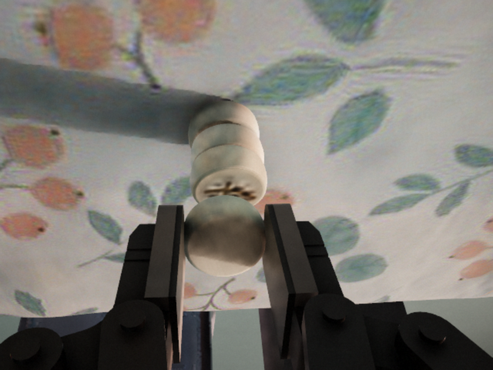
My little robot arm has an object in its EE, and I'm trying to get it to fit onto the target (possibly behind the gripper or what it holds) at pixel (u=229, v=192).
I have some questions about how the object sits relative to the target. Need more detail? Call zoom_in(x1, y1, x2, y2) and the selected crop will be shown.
zoom_in(140, 140, 320, 320)
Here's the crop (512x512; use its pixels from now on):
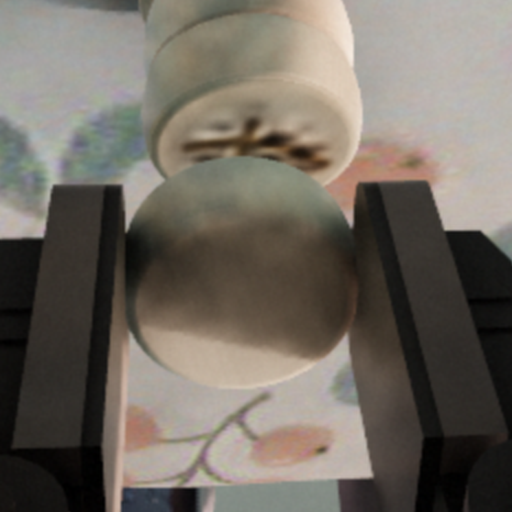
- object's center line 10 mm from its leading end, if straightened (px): (242,326)
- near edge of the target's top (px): (251,77)
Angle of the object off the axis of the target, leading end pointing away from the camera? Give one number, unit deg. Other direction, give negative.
19
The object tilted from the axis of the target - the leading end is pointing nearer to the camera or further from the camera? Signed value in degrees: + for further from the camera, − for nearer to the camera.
19
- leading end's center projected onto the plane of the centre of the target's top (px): (233,160)
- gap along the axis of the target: 11.4 mm
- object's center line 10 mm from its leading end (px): (242,305)
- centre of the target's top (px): (254,148)
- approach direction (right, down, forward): [-0.08, -0.78, 0.63]
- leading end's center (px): (237,245)
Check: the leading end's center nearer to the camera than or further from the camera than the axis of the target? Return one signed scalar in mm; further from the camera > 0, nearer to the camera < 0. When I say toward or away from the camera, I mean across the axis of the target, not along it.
1.9
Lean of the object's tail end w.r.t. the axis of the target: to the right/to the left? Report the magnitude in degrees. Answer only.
right, 1°
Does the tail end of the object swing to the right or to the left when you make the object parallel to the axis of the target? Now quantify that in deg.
left, 1°
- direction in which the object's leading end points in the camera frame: [-0.09, -0.53, 0.84]
